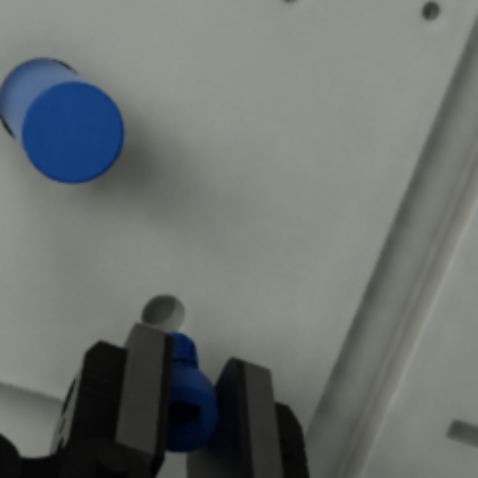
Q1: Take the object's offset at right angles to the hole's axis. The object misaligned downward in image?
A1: Yes
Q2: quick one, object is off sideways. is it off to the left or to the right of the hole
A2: to the left
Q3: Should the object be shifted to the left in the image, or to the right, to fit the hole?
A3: It should be shifted to the right.
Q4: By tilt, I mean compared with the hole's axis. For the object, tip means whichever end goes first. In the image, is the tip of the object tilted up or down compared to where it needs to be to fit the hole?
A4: up
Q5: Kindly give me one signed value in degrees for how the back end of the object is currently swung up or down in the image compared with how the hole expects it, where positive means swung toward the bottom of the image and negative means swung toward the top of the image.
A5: +5.4°
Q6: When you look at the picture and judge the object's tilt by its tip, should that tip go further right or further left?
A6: The tip should go further left.
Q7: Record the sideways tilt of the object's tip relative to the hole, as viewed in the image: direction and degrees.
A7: Right, 10.4°
